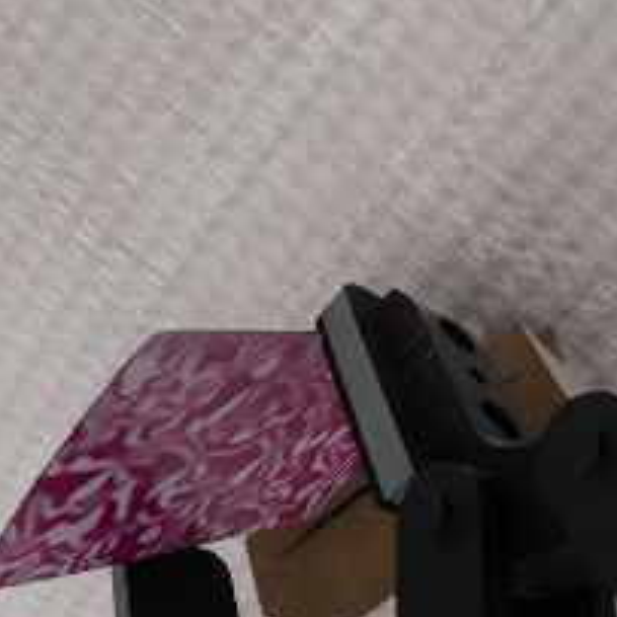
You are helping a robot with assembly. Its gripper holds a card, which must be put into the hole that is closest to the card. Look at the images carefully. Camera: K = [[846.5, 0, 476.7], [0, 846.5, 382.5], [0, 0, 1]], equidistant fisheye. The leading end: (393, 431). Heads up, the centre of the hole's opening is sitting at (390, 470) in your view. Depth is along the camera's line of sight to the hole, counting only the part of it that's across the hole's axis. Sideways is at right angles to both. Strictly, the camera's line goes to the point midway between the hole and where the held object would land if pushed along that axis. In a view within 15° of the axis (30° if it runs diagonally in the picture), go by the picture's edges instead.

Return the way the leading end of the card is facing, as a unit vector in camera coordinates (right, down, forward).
[0.42, -0.02, 0.91]
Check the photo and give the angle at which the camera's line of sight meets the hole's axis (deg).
45
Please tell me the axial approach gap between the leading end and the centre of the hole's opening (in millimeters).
10
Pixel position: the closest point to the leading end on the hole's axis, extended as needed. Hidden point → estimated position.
(361, 452)
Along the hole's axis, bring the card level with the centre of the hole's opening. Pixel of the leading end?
(421, 450)
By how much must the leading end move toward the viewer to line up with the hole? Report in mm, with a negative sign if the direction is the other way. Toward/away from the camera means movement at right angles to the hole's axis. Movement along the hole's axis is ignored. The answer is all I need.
-5
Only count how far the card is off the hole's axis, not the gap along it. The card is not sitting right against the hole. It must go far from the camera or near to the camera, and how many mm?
Far from the camera, by 5 mm.
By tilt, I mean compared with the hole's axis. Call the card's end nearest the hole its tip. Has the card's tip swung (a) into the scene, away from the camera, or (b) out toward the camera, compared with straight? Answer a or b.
a
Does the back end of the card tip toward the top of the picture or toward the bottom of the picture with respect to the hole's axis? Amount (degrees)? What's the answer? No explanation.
21 degrees down
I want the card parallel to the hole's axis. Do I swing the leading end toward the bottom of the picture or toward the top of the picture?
Down
